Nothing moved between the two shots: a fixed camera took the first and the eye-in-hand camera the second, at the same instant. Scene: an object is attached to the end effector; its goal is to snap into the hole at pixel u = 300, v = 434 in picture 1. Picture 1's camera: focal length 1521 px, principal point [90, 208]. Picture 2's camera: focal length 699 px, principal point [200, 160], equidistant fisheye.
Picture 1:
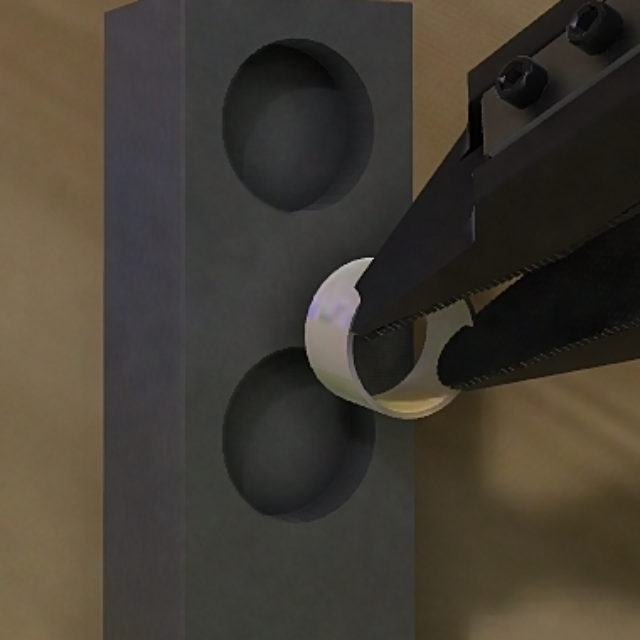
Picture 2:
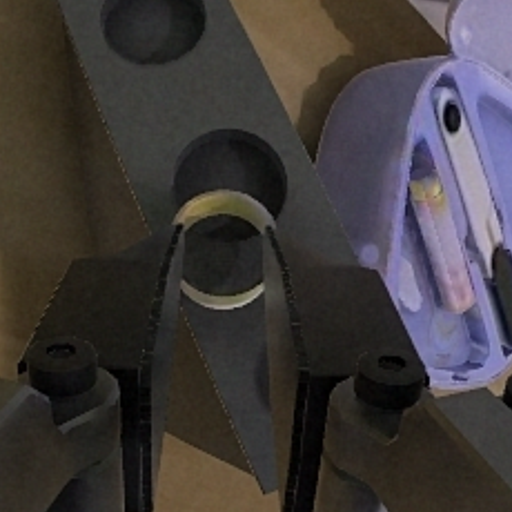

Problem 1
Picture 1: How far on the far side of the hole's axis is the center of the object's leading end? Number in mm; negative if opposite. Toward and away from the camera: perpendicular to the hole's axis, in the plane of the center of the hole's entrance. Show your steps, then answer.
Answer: Picture 1: leading end at [369, 330], hole at [300, 434]
Picture 2: leading end at [222, 258], hole at [229, 183]
Let g be the gap along the axis, d the offset away from picture 1's camera, and s the offset downward in picture 1
s ≈ -15.3 mm
In picture 1 it looks 6.1 mm out along the axis: 0.52 g + 0.85 d + 0.06 s = 6.1
In picture 2 it looks 0.5 mm across the axis (right is positive): -0.93 d - 0.36 s = 0.5
Solving: g = 4.7 mm, d = 5.4 mm
So: 5.4
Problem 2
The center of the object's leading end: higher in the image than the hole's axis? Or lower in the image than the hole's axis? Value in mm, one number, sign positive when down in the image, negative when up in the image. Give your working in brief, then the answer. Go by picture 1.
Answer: Leading end at [369, 330], hole at [300, 434]
Gap along the axis ≈ 5.0 mm
Pushed straight in, it lands at [349, 328]
Its miss has a component of 112.9 px up in the image
Scale that way ≈ 7.38 px/mm
Offset = 112.9 / 7.38 = 15.3 mm
So: -15.3
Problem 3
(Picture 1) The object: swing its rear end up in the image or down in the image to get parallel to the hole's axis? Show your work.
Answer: Leading end at [369, 330]
10 mm back along its center line: [410, 341]
If it were straight, that would be at [412, 334]
The difference has a component of 7.8 px down in the image
At about 7.82 px/mm, that's 7.8 / 7.82 = 1.0 mm
Its rear end leans asin(1.0 / 10) = 6° that way, so its leading end points up in the image
So: up
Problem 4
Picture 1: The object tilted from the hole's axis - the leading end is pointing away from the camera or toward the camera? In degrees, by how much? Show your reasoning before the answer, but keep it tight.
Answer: If it were straight, the object would be seen about 33° from end-on
It's seen about 32° from end-on
Its rear end leans 33 - 32 = 1° toward the camera, so its leading end points away from the camera
So: 1° away
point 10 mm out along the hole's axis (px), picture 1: [340, 443]
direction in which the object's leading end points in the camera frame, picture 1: [-0.35, -0.08, 0.93]
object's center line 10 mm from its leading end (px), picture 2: [223, 243]
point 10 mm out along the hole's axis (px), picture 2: [231, 169]
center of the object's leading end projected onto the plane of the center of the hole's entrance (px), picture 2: [222, 262]
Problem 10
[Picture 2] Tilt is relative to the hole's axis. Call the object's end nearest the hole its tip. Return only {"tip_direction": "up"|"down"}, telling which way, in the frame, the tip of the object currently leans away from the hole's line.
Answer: {"tip_direction": "down"}
